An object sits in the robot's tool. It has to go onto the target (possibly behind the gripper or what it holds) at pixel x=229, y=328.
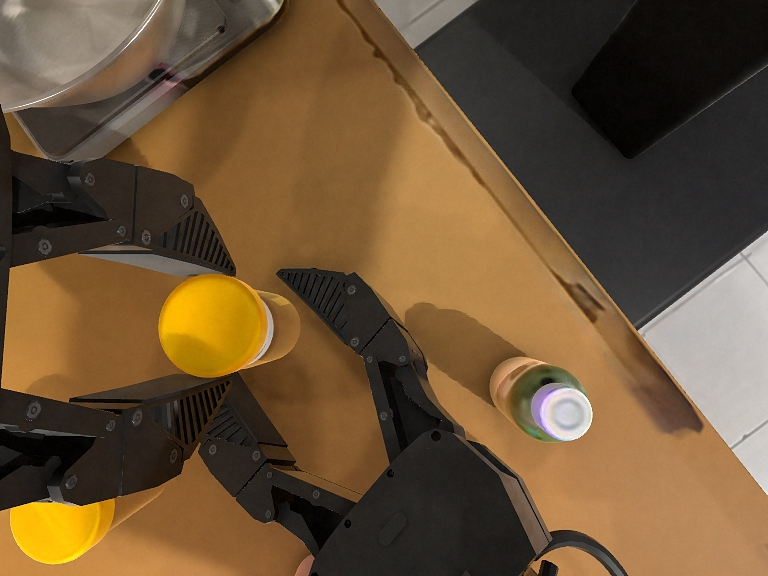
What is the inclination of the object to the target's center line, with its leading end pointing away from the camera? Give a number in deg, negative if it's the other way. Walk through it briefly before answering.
If it were straight, the object would be seen about 23° from end-on
It's seen about 21° from end-on
Its tail end leans 23 - 21 = 2° nearer to the camera, so its leading end points further from the camera
So: 2
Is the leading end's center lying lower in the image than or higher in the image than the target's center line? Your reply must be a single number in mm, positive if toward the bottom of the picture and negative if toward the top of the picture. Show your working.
Leading end at (219, 325), target at (229, 328)
Gap along the axis ≈ 13.1 mm
Pushed straight on, it lands at (230, 324)
Its miss has a component of 3.6 px toward the top of the picture
Scale that way ≈ 2.07 px/mm
Offset = 3.6 / 2.07 = 1.7 mm
So: -1.7
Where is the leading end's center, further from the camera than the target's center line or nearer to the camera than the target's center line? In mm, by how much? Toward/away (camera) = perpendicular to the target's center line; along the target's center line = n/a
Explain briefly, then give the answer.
Leading end at (219, 325), target at (229, 328)
Gap along the axis ≈ 13.1 mm
Pushed straight on, it lands at (230, 324)
Its miss has a component of 1.1 px nearer to the camera
Scale that way ≈ 2.03 px/mm
Offset = 1.1 / 2.03 = 0.5 mm
So: nearer, 0.5 mm
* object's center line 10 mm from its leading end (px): (210, 325)
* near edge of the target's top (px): (269, 327)
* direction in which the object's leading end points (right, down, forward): [0.01, 0.09, 1.00]
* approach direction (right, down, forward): [0.04, 0.07, 1.00]
